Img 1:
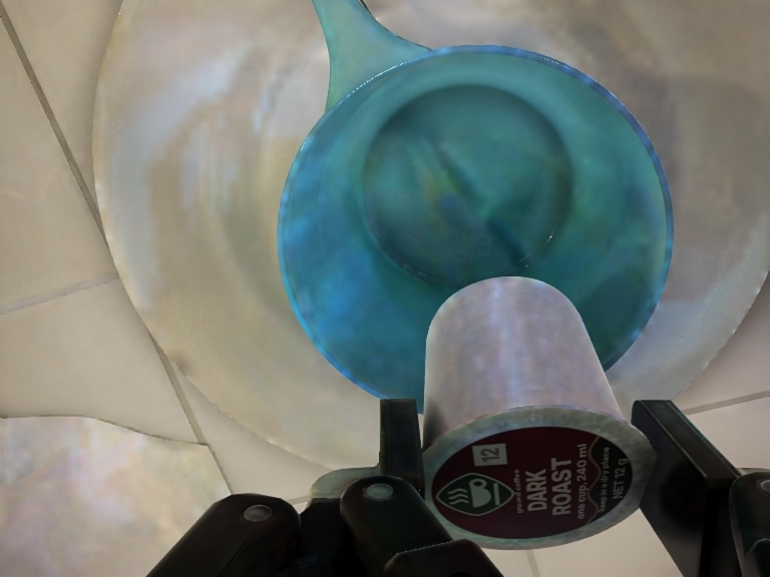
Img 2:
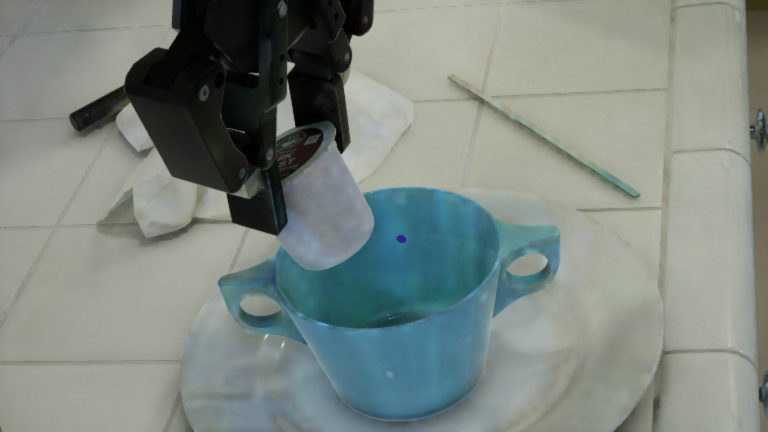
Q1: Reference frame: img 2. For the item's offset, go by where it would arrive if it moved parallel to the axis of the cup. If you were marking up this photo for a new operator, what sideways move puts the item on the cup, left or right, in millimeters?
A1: Right, 18.3 mm
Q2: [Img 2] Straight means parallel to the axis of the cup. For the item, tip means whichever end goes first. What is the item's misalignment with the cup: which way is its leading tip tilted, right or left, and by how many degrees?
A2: Right, 20 degrees
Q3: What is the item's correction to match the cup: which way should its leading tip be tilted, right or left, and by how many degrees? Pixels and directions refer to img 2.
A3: Left, 20 degrees
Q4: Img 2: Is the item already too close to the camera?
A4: No
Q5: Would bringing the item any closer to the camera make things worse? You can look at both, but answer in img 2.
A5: No
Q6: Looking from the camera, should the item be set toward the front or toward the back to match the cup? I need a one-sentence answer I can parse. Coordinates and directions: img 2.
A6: It should be set toward the front.
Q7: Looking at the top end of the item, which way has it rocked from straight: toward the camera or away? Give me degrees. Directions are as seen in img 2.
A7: Away from the camera, 9°
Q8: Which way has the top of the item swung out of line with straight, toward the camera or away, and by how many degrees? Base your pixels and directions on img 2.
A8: Away from the camera, 9°
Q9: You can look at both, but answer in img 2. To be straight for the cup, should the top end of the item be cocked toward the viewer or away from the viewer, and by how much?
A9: Toward the viewer, 9°
